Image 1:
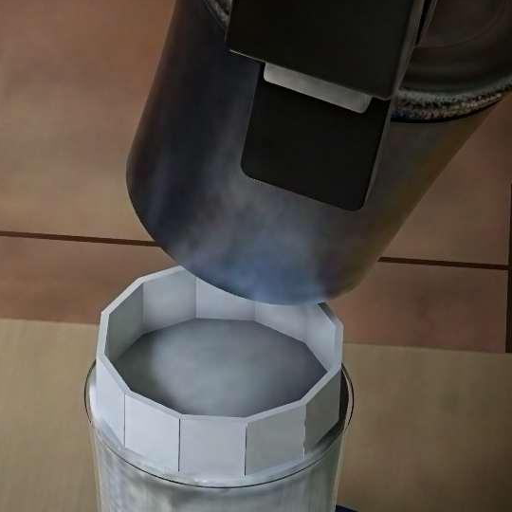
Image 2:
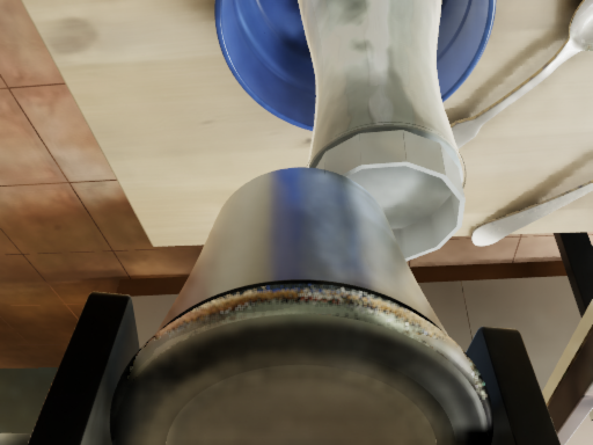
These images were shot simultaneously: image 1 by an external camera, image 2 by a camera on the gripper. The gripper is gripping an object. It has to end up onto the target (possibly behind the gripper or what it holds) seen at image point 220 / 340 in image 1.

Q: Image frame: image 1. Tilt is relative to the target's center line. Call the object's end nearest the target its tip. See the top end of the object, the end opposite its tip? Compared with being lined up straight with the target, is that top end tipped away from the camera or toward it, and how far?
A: Toward the camera, 6 degrees.
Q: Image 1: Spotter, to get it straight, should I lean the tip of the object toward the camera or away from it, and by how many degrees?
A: Toward the camera, 6°
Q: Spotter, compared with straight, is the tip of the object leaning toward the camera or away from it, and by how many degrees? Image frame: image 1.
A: Away from the camera, 6°
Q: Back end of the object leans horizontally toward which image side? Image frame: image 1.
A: Right
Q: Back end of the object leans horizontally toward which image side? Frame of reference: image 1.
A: Right
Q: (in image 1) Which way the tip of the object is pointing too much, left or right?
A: It points too much to the left.
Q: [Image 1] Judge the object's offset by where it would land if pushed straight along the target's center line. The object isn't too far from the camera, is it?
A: Yes, it is.
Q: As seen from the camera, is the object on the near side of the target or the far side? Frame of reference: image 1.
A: far
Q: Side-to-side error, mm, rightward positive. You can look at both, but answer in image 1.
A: 5.1 mm
